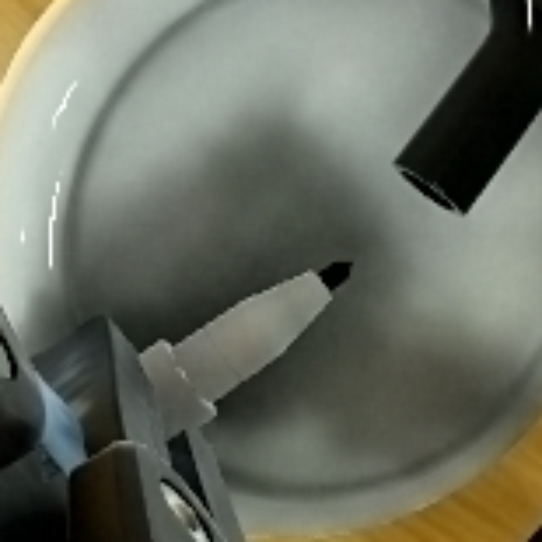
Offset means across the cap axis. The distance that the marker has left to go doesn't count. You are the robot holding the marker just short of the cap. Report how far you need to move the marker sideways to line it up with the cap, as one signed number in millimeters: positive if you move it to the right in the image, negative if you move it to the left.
+1.7 mm
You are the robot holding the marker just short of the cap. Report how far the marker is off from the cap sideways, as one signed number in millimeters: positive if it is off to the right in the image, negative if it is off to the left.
-1.7 mm
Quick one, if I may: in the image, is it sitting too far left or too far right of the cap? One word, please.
left
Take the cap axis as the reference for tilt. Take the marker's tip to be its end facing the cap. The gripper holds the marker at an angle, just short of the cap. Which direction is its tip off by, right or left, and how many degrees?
Right, 15 degrees
